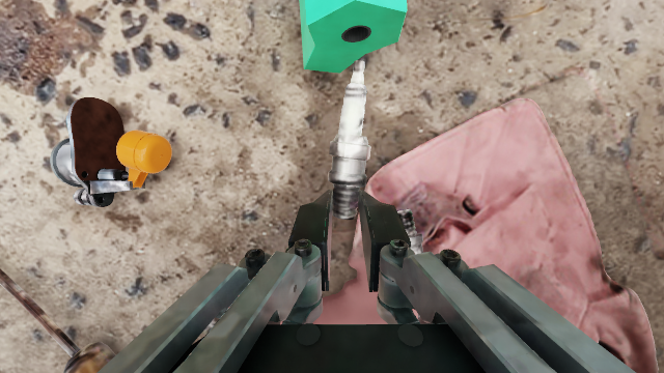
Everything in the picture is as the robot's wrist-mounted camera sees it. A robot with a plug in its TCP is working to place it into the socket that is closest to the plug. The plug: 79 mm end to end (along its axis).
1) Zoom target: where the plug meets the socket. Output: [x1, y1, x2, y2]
[260, 0, 470, 210]
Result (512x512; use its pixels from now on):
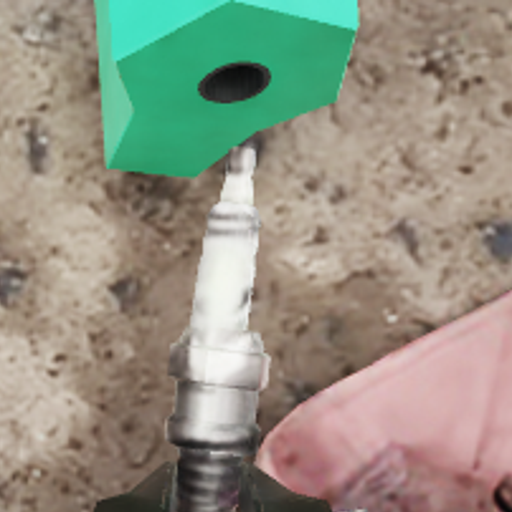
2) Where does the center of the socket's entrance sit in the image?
(234, 83)
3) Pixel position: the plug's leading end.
(241, 151)
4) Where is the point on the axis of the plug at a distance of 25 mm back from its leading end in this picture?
(225, 281)
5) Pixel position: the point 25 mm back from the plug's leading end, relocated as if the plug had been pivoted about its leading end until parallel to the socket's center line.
(248, 279)
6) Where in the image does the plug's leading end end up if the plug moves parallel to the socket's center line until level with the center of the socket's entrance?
(236, 57)
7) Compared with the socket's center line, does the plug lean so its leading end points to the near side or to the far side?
near side
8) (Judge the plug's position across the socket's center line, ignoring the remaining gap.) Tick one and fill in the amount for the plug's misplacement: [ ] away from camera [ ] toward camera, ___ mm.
Toward camera, 9.2 mm
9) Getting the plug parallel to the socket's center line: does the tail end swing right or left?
right
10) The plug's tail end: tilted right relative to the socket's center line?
no
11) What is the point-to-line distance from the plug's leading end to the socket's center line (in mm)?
9.2
